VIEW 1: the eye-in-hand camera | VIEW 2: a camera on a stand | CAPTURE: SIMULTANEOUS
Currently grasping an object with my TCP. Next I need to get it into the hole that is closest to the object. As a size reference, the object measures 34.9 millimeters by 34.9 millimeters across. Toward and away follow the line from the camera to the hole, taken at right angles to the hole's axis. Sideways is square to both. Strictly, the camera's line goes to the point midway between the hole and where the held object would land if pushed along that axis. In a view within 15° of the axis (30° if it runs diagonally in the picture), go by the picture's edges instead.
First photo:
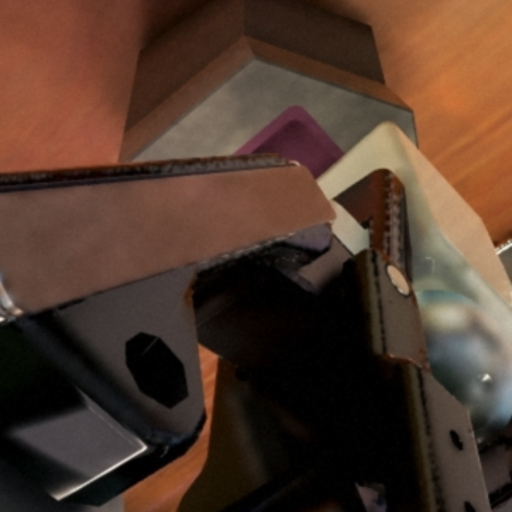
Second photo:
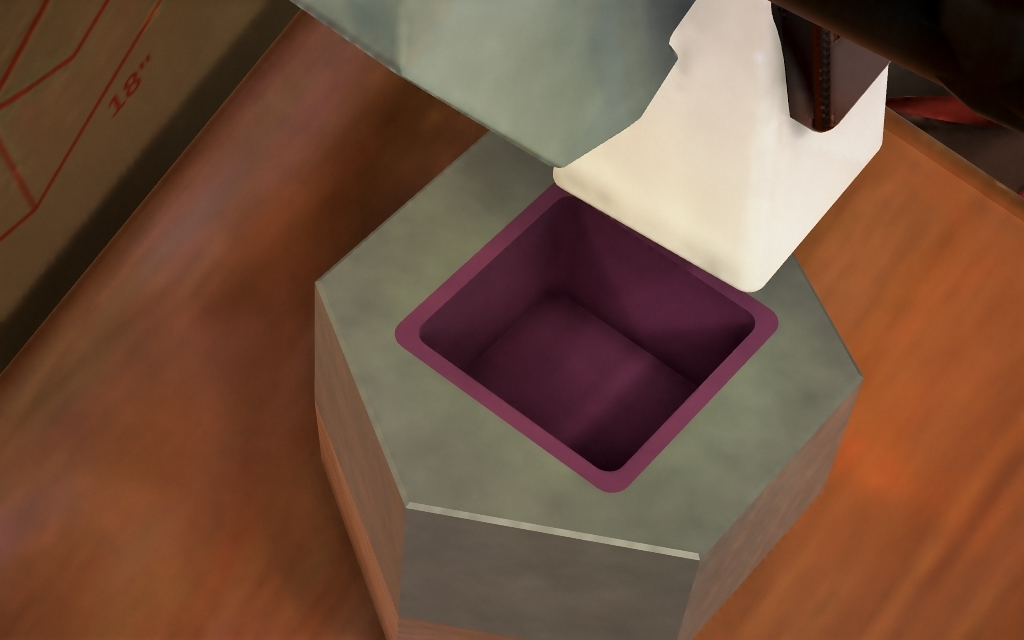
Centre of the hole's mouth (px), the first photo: [287, 217]
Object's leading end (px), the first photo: [380, 221]
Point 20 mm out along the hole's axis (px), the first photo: [297, 247]
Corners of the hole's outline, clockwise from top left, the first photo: [175, 215], [295, 115], [390, 219], [279, 313]
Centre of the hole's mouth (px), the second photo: [588, 327]
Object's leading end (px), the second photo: [717, 163]
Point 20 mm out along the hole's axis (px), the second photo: [603, 243]
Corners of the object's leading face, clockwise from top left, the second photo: [685, 36], [887, 143], [753, 302], [545, 183]
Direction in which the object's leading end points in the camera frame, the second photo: [0.01, 0.58, 0.81]
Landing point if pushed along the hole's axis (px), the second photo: [691, 275]
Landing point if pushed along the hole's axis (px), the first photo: [358, 185]
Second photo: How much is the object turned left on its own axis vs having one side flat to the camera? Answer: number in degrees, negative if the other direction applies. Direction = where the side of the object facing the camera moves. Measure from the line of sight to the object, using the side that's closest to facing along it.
29
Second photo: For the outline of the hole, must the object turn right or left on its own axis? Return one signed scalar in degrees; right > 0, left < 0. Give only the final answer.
-2
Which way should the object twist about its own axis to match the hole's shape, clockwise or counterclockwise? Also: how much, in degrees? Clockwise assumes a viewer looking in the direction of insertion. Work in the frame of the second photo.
2 degrees clockwise
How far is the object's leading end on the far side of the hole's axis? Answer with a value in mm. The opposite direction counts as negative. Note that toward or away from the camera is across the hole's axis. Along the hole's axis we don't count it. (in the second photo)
13.6
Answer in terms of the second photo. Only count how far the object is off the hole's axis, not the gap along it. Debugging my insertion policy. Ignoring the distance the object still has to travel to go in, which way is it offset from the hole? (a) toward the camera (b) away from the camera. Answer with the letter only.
b
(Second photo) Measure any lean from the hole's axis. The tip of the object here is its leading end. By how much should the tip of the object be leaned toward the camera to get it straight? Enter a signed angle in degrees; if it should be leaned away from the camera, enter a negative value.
2°
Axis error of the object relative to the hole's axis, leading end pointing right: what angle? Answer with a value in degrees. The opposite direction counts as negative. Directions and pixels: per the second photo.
5
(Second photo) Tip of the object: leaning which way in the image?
Right
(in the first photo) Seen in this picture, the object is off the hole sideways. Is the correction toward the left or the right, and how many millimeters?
Toward the left, 19.2 mm
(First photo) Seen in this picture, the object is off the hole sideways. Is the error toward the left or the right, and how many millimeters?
Toward the right, 19.2 mm
